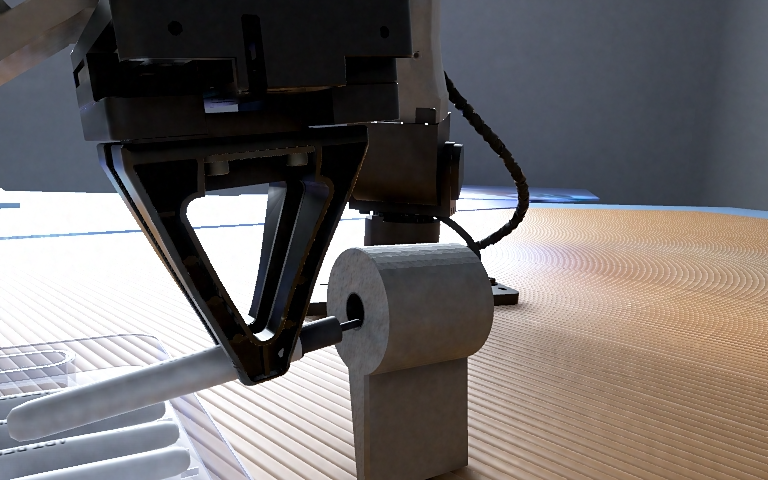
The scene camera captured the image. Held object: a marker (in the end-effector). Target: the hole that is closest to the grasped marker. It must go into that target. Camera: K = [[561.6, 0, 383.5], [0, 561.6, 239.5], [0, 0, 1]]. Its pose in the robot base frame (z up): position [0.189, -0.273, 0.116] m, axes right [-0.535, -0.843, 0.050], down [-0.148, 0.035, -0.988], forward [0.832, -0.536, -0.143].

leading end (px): (360,322)
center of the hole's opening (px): (354,311)
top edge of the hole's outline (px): (352,293)
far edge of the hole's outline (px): (346,312)
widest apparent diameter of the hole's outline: 36 px
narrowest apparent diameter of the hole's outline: 17 px
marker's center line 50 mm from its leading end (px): (214,365)
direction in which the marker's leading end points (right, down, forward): [0.84, -0.19, 0.50]

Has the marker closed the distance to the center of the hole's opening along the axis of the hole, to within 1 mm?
yes
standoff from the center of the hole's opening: 1 mm
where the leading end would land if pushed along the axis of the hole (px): (362,321)
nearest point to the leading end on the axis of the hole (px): (353,311)

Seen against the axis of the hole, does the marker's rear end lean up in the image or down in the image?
down

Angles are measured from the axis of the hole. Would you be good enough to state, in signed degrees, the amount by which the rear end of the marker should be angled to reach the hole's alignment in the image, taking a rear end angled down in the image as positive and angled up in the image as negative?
-8°

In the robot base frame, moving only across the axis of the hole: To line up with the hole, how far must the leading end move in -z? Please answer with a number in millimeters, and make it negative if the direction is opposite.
-2

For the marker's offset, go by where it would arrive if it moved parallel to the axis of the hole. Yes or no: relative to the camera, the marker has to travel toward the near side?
No

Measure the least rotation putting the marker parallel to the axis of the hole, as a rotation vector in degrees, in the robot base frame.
[9, 0, 0]

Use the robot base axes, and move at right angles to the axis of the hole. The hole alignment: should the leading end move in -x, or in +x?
+x

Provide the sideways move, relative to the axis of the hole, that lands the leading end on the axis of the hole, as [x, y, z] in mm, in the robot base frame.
[5.1, 0.0, 2.5]

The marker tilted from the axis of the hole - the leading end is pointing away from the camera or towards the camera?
towards

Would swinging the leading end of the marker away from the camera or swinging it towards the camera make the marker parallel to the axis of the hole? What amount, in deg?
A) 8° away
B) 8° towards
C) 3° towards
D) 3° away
D

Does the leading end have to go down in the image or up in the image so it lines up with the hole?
up

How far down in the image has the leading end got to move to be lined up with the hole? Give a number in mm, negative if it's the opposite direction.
-4
